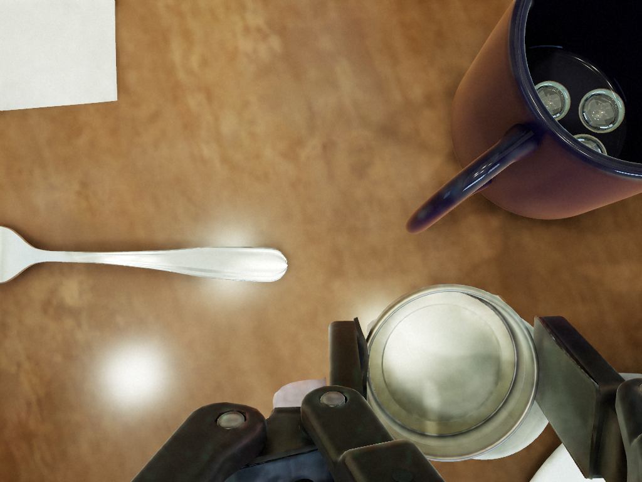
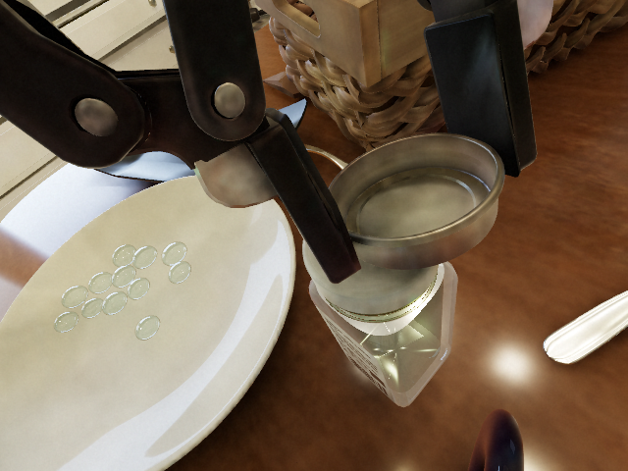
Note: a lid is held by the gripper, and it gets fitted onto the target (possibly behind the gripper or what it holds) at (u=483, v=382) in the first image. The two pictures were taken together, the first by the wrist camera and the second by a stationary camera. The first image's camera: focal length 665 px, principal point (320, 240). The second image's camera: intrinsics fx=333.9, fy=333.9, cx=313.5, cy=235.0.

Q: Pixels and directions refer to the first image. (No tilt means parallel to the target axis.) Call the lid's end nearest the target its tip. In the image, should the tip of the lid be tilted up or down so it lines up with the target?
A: down

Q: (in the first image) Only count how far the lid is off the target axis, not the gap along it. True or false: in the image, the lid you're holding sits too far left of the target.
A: True

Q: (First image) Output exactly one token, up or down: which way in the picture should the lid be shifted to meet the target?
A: down
